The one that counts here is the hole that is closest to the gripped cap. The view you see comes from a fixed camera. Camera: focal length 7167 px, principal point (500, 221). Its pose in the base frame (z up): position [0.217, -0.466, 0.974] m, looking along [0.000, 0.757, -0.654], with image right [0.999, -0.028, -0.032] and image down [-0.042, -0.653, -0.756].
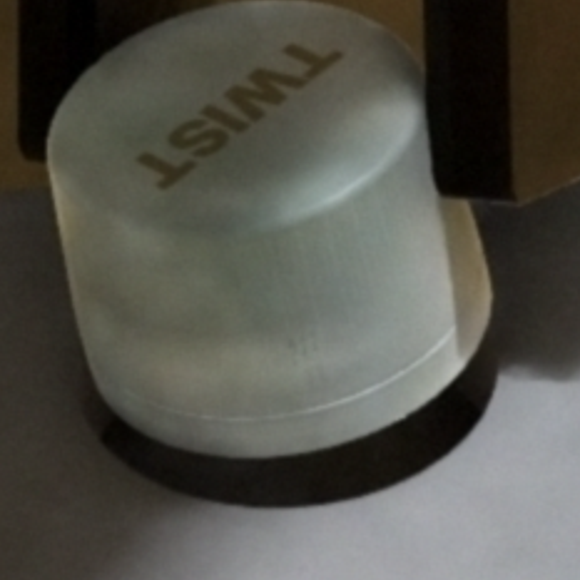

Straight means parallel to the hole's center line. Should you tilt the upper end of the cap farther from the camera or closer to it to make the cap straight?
closer

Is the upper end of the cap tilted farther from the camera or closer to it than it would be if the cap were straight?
farther

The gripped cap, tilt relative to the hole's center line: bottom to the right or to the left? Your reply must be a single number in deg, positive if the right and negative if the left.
7

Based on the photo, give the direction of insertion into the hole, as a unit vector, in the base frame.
[0.00, 0.00, -1.00]

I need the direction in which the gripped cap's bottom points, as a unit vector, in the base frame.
[0.13, -0.02, -0.99]

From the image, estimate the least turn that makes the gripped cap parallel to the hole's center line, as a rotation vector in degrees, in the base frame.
[1, 8, 0]

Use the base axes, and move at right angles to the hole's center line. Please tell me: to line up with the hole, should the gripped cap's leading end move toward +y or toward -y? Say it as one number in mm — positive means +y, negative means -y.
-0.7

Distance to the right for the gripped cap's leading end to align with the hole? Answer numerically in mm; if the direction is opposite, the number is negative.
-0.5

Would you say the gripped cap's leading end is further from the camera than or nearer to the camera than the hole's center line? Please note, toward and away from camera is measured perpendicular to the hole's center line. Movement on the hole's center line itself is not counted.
Further

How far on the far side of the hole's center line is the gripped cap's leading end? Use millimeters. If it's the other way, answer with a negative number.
0.7
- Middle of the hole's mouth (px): (287, 366)
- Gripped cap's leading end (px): (289, 322)
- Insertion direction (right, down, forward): [0.03, 0.76, 0.65]
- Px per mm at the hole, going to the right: 12.7
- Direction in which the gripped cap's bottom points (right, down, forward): [0.16, 0.76, 0.63]
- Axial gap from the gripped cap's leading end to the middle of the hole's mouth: 4.0 mm
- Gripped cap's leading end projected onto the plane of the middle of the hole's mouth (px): (292, 359)
